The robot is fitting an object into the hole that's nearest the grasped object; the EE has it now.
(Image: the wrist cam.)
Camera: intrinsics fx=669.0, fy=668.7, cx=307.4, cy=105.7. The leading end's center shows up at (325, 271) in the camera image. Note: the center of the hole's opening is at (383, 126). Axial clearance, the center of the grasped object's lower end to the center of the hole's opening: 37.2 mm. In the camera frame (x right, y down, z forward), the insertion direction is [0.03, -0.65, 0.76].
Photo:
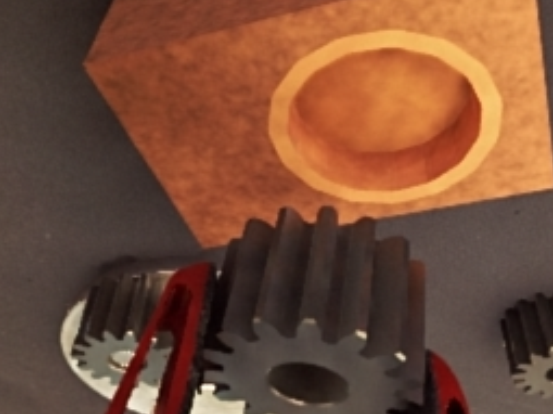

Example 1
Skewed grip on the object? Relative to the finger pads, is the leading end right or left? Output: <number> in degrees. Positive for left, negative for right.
0
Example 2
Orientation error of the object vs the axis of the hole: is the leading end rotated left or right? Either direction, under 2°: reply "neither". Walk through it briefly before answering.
Leading end at (325, 271)
20 mm back along its center line: (311, 358)
If it were straight, that would be at (323, 359)
The difference has a component of 12.0 px left
At about 5.27 px/mm, that's 12.0 / 5.27 = 2.3 mm
Its back end leans asin(2.3 / 20) = 7° that way, so its leading end points right
Answer: right
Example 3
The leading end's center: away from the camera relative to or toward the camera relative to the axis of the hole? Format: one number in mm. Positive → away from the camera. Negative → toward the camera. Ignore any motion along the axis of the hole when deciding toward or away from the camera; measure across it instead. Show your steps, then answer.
Leading end at (325, 271), hole at (383, 126)
Gap along the axis ≈ 37.2 mm
Pushed straight in, it lands at (326, 148)
Its miss has a component of 20.5 px away from the camera
Scale that way ≈ 2.91 px/mm
Offset = 20.5 / 2.91 = 7.0 mm
Answer: 7.0
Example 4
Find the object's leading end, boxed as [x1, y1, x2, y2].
[227, 203, 425, 327]
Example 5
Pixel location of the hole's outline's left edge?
(286, 129)
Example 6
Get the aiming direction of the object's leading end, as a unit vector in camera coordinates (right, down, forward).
[0.15, -0.64, 0.76]
